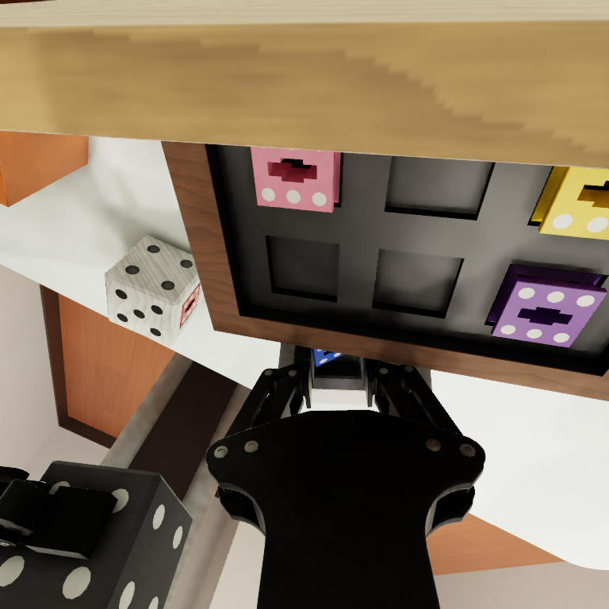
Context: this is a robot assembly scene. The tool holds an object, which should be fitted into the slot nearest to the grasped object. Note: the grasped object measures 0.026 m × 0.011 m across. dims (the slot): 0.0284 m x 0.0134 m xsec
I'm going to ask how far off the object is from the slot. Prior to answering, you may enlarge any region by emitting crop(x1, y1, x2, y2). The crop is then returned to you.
crop(260, 290, 370, 400)
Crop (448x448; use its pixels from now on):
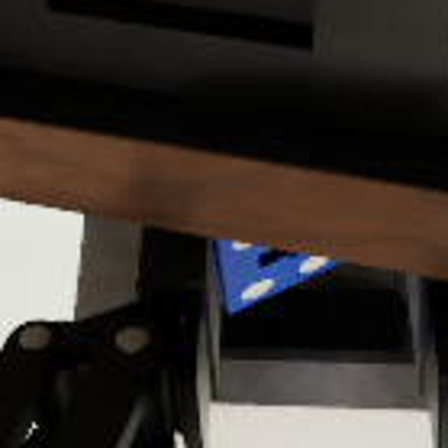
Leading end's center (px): (298, 242)
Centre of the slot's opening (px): (300, 299)
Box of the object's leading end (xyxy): [193, 170, 403, 318]
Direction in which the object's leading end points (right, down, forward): [0.09, 0.50, 0.86]
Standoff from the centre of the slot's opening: 3 mm
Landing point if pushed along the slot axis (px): (300, 251)
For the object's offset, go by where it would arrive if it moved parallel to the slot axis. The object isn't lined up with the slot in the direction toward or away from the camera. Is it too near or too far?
Too far
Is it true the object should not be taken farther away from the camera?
Yes
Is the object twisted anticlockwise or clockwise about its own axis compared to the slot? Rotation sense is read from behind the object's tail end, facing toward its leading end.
Anticlockwise
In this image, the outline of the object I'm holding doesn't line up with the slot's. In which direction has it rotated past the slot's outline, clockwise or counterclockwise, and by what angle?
Counterclockwise, 29°.
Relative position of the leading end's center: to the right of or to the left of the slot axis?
Right
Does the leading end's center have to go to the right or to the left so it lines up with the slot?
Left
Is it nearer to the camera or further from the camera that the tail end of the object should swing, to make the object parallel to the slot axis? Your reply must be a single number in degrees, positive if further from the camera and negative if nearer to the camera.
-2
